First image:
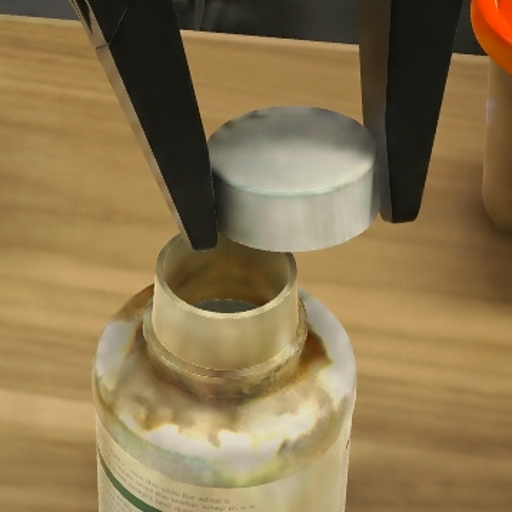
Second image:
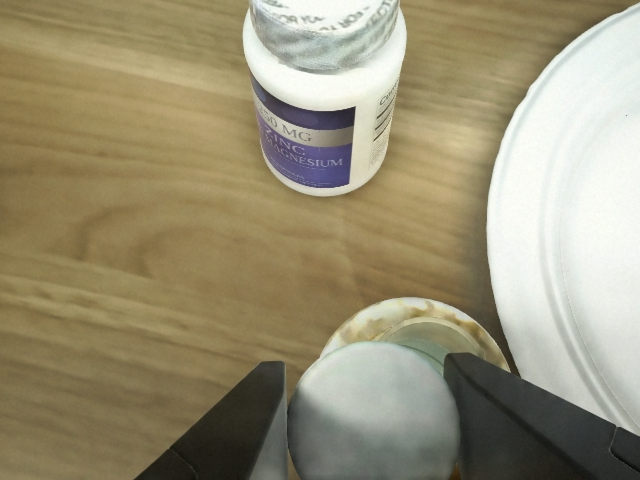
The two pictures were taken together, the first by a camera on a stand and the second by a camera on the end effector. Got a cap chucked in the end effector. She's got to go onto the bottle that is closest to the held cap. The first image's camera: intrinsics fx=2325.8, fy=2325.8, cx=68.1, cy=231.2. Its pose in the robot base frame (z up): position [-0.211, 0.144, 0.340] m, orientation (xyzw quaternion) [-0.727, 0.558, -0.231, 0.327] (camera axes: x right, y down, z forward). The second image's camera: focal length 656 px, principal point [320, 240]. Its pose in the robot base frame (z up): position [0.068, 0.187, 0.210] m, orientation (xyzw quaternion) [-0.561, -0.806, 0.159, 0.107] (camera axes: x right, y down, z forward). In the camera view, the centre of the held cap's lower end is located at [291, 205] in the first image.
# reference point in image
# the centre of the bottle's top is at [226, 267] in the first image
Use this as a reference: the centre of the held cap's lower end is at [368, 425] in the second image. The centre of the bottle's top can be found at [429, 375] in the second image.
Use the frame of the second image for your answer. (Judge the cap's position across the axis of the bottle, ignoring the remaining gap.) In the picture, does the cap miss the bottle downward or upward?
It misses downward in the picture.
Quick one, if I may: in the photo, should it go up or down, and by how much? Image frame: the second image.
Up, 8.9 mm
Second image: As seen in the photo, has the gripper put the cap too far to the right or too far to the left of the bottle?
It has put it too far to the left.
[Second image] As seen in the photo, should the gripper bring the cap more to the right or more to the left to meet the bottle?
It should bring it more to the right.
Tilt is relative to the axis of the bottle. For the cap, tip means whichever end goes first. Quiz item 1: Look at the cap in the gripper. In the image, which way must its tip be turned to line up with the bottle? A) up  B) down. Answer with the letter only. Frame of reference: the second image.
B
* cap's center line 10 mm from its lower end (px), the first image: [290, 150]
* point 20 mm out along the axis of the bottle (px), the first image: [228, 169]
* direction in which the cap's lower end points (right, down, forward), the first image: [0.07, 0.83, 0.55]
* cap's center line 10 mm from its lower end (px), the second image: [373, 429]
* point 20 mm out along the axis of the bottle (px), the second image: [449, 350]
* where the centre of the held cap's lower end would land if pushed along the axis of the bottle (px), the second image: [366, 427]
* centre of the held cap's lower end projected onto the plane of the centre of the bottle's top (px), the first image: [290, 223]
